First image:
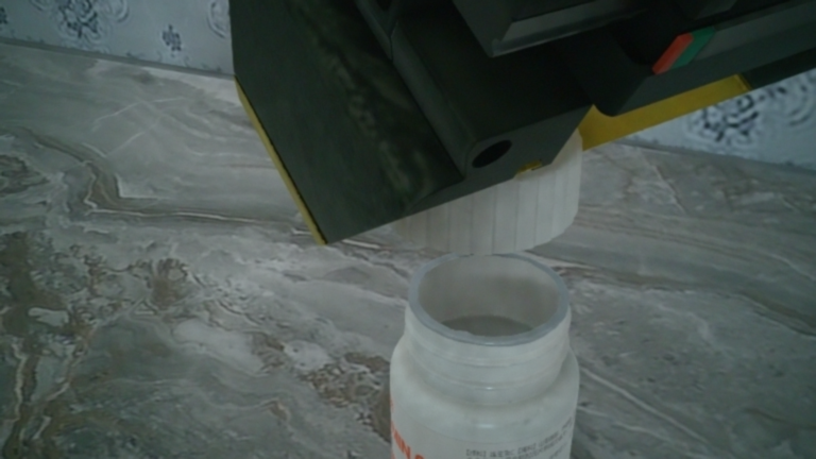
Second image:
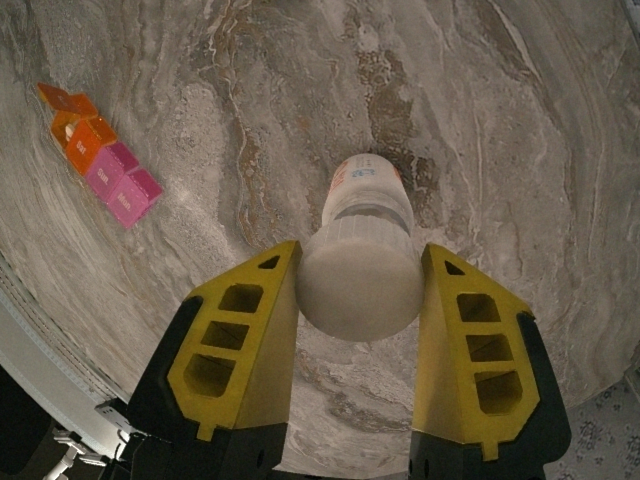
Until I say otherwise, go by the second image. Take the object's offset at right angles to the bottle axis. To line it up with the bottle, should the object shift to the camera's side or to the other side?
the other side
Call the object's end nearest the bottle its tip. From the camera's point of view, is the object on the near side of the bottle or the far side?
The near side.
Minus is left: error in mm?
-3 mm
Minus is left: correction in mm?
3 mm
